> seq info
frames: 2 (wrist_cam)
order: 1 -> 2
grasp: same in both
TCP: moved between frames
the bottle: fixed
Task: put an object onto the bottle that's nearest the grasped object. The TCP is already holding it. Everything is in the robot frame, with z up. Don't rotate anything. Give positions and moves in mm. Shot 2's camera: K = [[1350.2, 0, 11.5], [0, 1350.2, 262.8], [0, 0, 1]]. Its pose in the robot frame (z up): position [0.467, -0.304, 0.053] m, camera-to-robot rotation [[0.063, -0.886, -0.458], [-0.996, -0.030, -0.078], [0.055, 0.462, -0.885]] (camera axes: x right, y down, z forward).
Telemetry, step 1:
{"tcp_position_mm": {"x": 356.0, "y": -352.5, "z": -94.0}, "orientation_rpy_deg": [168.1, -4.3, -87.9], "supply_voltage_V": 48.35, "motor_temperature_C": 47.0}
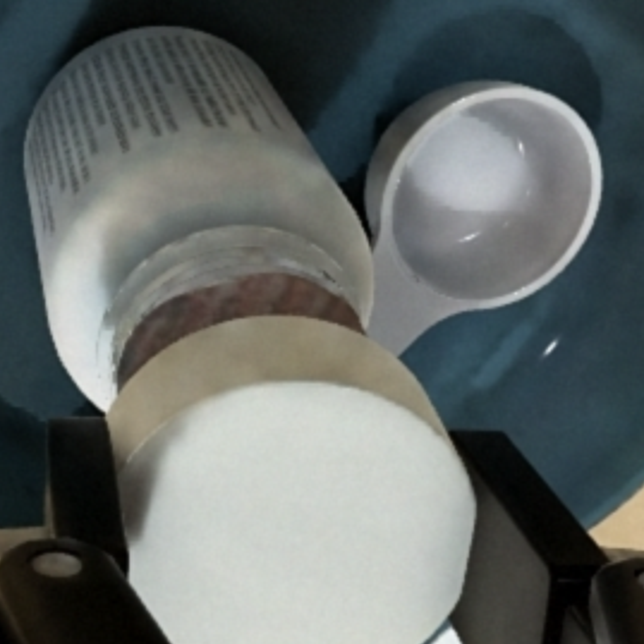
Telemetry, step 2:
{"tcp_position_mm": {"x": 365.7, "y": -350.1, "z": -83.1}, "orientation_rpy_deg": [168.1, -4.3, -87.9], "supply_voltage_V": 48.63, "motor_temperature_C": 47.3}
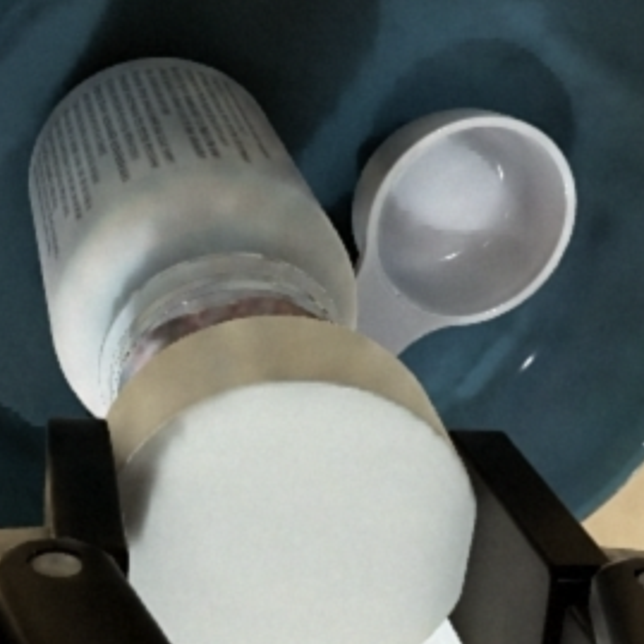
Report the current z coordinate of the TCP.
-83.1

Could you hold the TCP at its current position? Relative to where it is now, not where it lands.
{"x": 0.0, "y": 0.0, "z": 0.0}

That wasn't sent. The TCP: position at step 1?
{"x": 356.0, "y": -352.5, "z": -94.0}
